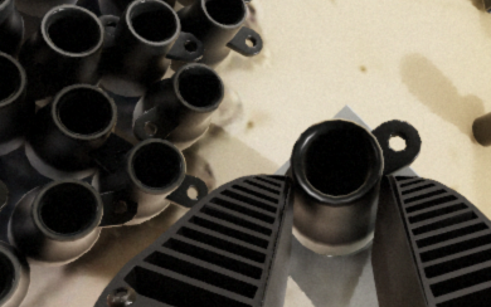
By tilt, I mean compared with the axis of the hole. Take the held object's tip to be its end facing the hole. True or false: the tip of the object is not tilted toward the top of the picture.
True
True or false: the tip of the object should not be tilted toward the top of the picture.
False
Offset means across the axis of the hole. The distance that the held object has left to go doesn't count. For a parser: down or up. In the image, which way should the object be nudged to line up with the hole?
up
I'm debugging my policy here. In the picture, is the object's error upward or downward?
Downward
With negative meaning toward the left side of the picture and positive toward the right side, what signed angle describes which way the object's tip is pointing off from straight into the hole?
-14°
